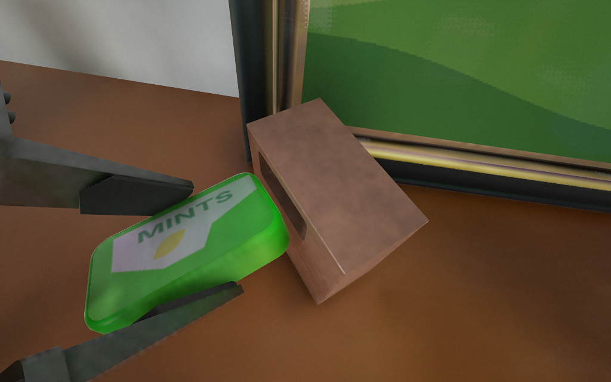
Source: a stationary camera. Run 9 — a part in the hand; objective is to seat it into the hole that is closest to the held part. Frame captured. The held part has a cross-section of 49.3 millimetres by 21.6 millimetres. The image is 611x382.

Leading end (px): (272, 204)
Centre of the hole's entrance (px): (280, 195)
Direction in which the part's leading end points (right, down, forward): [0.86, -0.46, 0.21]
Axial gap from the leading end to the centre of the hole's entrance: 6.3 mm
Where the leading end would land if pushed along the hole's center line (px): (283, 198)

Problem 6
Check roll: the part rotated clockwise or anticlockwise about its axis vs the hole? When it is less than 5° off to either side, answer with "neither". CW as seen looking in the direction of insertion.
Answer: Anticlockwise

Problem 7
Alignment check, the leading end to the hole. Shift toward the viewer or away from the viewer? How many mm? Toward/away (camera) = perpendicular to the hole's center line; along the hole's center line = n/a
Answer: Unclear from this view: somewhere between 5.0 mm toward and 5.0 mm away. A closer look or another angle would help.

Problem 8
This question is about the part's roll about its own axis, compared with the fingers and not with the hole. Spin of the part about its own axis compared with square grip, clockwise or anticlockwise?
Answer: Anticlockwise

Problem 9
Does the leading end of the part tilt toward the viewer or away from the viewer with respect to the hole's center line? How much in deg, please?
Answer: Toward, 7°
